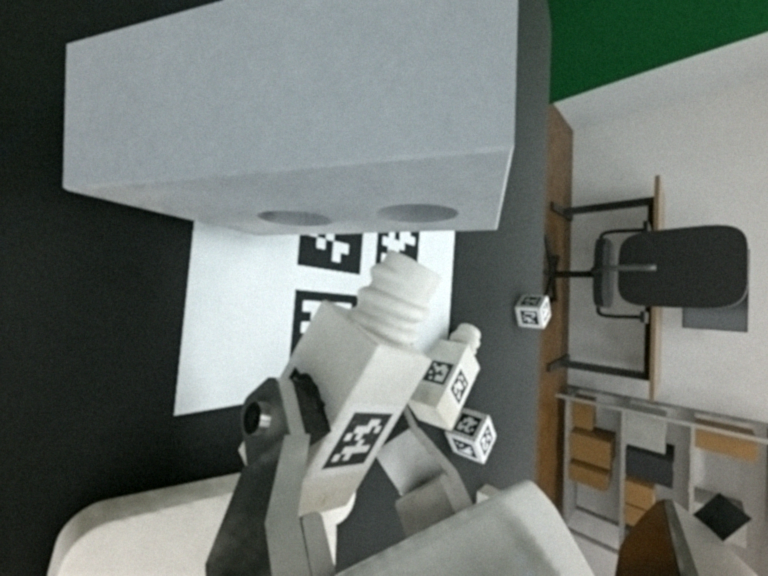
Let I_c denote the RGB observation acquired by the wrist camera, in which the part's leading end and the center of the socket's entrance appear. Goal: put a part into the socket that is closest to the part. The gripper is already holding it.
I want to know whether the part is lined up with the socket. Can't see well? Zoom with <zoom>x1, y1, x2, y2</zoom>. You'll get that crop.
<zoom>120, 116, 580, 576</zoom>
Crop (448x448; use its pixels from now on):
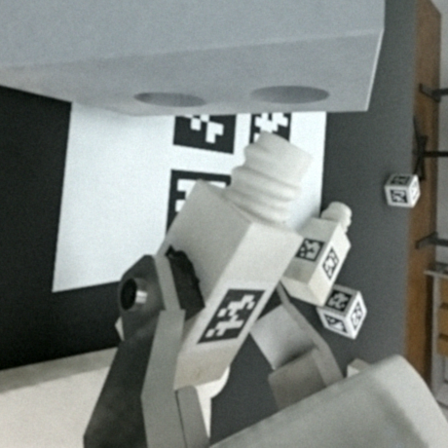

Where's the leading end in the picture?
[288, 143]

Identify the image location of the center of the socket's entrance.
[288, 95]

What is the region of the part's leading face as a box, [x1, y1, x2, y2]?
[262, 129, 314, 158]

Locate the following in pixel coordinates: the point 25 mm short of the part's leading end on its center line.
[251, 207]

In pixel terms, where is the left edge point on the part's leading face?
[262, 129]

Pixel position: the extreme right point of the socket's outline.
[329, 96]

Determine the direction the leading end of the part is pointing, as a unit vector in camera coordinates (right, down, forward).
[0.49, -0.87, -0.05]

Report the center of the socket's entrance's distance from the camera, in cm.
11.0 cm

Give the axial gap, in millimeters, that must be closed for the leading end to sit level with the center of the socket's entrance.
16 mm

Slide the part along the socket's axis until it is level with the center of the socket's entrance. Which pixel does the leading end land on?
[289, 96]

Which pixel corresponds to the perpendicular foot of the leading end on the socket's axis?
[287, 143]

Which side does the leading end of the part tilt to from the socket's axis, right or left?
Right

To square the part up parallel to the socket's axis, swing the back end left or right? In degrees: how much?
28° right

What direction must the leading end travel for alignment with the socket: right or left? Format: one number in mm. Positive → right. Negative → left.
0

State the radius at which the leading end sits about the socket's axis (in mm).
2
